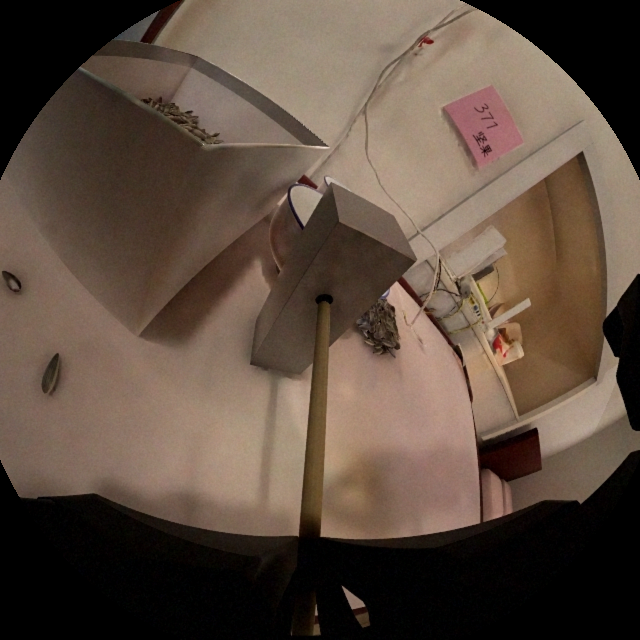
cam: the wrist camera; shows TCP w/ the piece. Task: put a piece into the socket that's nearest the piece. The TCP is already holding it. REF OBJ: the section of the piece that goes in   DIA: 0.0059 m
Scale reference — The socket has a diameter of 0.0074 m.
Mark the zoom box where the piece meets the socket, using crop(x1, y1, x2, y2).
crop(270, 280, 370, 380)
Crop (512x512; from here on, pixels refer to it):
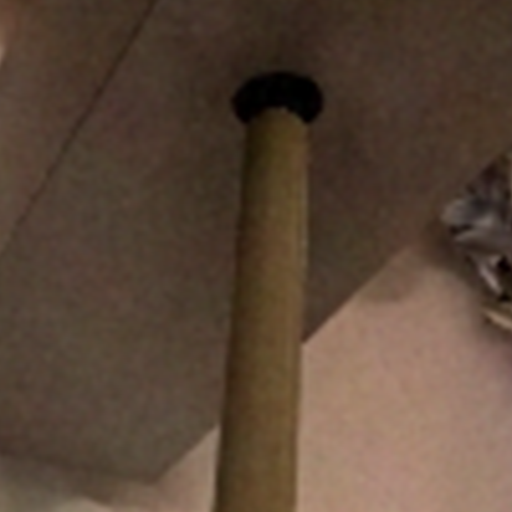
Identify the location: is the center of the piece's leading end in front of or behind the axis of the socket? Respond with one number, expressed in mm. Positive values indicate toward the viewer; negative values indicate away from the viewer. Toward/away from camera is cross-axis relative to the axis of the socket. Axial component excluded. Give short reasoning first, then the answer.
Leading end at (277,121), socket at (278,103)
Gap along the axis ≈ 1.6 mm
Pushed straight in, it lands at (276,108)
Its miss has a component of 4.7 px away from the viewer
Scale that way ≈ 7.35 px/mm
Offset = 4.7 / 7.35 = 0.6 mm
So: -0.6
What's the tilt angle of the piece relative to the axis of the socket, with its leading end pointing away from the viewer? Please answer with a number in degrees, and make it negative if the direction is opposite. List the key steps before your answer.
If it were straight, the piece would be seen about 49° from end-on
It's seen about 50° from end-on
Its back end leans 50 - 49 = 1° away from the viewer, so its leading end points toward the viewer
So: -1
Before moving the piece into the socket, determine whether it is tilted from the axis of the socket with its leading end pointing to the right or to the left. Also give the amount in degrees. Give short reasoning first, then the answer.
Leading end at (277,121)
20 mm back along its center line: (266,313)
If it were straight, that would be at (289,310)
The difference has a component of 23.2 px to the left
At about 12.47 px/mm, that's 23.2 / 12.47 = 1.9 mm
Its back end leans asin(1.9 / 20) = 5° that way, so its leading end points to the right
So: 5° right
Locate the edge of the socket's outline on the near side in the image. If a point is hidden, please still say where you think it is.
(276,74)
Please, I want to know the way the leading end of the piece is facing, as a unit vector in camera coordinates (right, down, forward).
[0.06, -0.81, 0.58]
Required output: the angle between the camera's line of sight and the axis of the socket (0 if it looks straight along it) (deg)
48
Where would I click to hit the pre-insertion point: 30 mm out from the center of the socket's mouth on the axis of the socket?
(297,398)
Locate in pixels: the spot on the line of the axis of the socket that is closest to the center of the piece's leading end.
(279,116)
